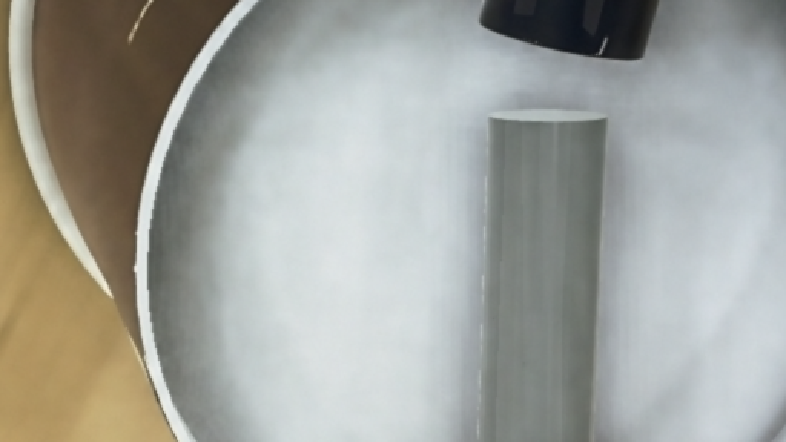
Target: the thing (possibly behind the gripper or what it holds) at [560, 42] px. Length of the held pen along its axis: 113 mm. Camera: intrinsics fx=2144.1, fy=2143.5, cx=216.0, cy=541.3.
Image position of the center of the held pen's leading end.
(547, 115)
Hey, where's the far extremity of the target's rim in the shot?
(561, 35)
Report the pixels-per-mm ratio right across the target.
13.8
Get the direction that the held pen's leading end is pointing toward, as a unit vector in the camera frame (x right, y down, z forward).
[-0.01, -0.96, -0.29]
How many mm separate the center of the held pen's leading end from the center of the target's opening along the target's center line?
5.6 mm
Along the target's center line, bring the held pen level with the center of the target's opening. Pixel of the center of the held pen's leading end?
(566, 40)
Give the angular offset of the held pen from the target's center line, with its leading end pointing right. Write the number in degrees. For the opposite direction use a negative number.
-12
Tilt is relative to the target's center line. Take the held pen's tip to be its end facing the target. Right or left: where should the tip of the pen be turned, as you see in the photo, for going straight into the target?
right
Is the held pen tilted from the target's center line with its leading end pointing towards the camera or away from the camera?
away
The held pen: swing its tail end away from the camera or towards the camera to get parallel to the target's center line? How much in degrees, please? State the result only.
away, 2 degrees
